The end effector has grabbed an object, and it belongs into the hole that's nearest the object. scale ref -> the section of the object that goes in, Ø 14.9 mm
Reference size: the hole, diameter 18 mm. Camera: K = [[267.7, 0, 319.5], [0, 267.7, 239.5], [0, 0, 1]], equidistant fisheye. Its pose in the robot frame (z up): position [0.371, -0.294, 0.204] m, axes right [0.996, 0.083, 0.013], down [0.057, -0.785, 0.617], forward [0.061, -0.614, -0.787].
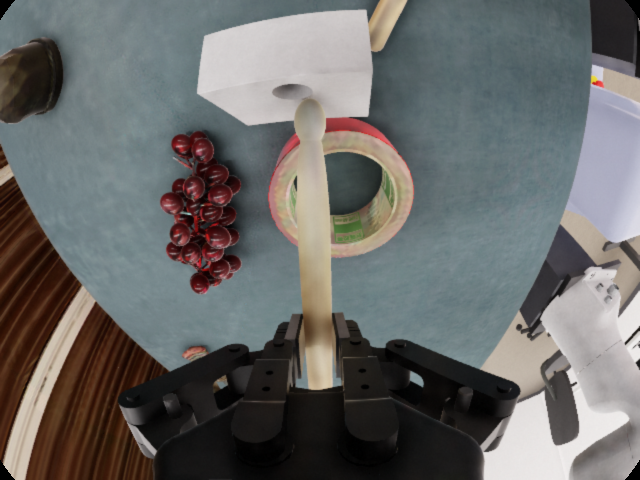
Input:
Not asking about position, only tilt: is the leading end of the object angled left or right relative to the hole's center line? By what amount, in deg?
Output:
Left, 1.2 deg

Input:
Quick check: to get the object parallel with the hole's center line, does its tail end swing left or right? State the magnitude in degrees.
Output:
Left, 1.2 deg

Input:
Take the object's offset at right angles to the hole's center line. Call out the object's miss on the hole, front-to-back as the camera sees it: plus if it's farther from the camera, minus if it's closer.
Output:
+7 mm

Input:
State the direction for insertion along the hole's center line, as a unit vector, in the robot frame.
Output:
[-0.08, 0.86, -0.50]

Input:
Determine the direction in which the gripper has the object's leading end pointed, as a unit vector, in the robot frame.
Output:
[-0.10, 0.93, -0.36]

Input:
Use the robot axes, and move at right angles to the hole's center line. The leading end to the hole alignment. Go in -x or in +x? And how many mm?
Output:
-x, 8 mm

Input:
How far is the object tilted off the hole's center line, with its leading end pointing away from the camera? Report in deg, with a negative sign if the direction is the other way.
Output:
-8.9

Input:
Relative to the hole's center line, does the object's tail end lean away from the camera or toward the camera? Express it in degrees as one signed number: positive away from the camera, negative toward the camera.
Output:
8.9
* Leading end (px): (309, 98)
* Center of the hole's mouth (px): (292, 92)
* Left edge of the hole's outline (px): (272, 93)
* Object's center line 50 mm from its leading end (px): (312, 201)
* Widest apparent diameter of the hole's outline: 41 px
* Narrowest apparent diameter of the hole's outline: 16 px
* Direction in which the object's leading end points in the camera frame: [-0.03, -0.96, -0.29]
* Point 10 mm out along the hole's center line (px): (292, 112)
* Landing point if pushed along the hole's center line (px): (309, 97)
